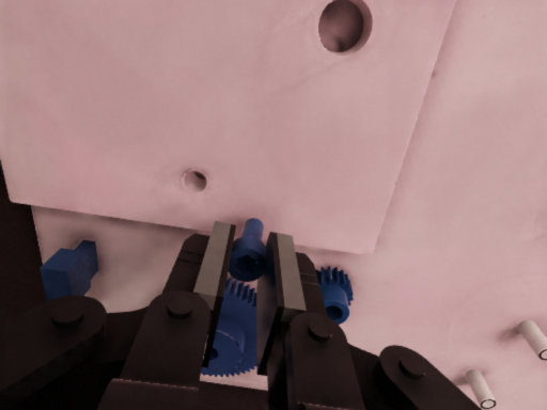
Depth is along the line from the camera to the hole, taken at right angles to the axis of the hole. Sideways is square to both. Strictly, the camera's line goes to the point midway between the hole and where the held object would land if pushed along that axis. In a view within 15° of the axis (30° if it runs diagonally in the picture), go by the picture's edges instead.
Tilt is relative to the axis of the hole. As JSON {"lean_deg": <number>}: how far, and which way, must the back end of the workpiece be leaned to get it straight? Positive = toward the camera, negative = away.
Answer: {"lean_deg": -5}
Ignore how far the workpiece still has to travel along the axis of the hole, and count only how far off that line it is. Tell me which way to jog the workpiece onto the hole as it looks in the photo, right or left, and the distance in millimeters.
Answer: Left, 27 millimeters
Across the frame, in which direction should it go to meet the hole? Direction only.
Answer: left
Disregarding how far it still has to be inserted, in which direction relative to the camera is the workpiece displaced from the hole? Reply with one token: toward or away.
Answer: away
